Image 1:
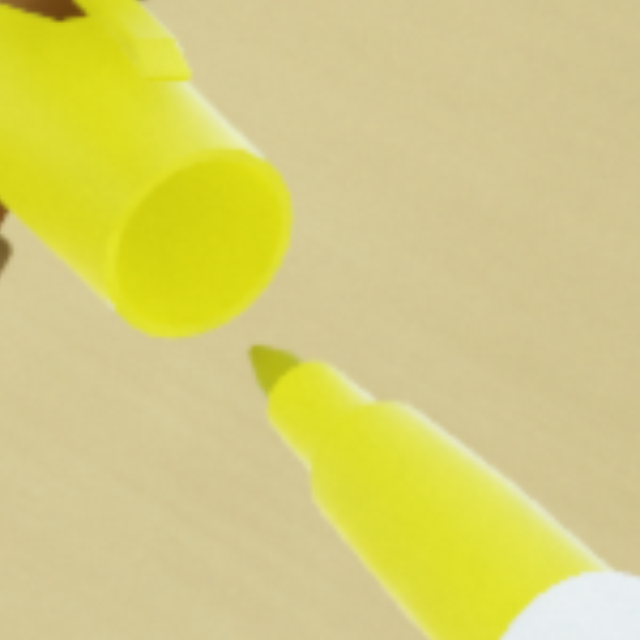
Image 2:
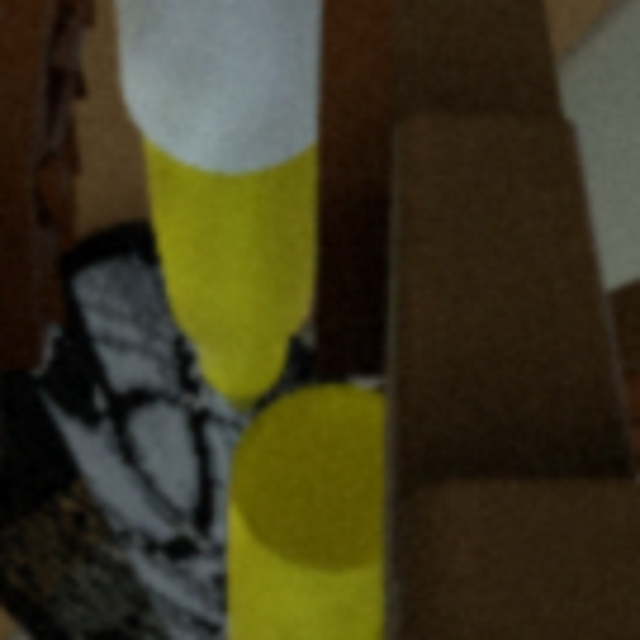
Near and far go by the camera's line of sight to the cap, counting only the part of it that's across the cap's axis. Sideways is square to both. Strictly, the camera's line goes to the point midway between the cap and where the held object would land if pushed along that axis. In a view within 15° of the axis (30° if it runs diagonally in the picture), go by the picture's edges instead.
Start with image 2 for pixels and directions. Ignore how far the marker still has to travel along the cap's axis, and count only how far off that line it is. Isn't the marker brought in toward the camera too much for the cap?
No
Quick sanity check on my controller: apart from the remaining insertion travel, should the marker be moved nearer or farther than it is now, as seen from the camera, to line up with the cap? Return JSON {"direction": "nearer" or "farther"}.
{"direction": "nearer"}
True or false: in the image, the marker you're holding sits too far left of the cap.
True
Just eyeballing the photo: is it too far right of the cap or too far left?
It's too far left.
